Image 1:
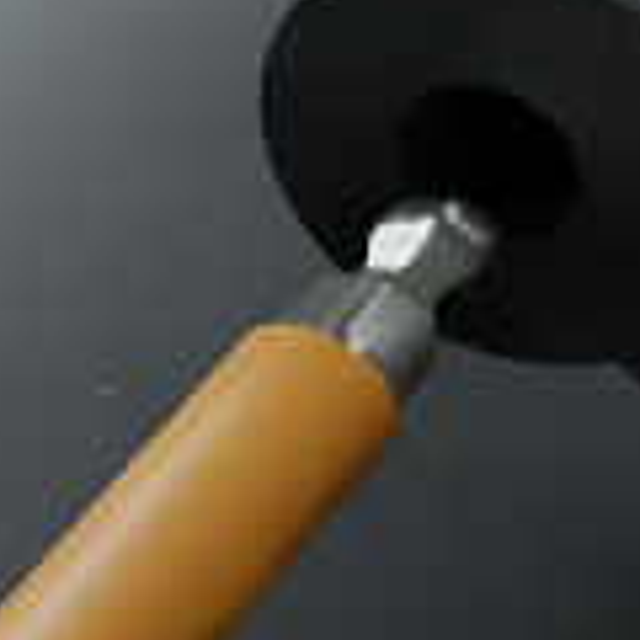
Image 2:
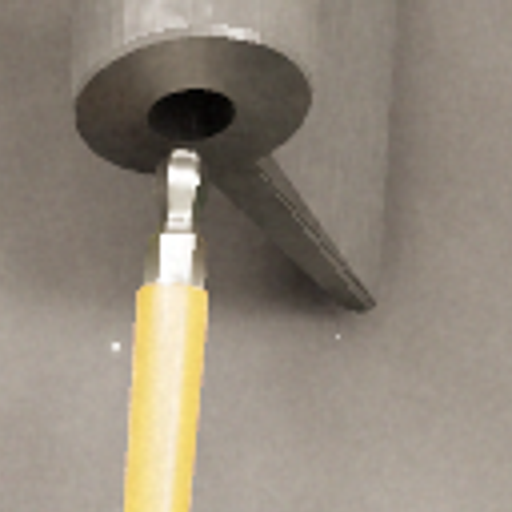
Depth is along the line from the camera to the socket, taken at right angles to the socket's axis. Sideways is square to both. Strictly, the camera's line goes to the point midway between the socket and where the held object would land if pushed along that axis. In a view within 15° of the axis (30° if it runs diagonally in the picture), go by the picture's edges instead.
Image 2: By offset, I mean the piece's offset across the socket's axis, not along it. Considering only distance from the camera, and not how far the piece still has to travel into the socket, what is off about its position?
It is too far from the camera

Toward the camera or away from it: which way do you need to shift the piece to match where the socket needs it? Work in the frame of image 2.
Toward

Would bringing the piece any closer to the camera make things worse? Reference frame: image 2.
No

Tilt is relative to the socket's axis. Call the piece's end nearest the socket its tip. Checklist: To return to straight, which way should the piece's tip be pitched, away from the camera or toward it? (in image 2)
The tip should be pitched 7° away from the camera.

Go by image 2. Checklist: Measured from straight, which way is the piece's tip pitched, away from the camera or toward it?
The tip is pitched 7° toward the camera.

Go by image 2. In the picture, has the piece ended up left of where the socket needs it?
Yes

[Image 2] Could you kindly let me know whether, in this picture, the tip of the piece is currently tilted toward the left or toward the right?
The tip is tilted toward the right.
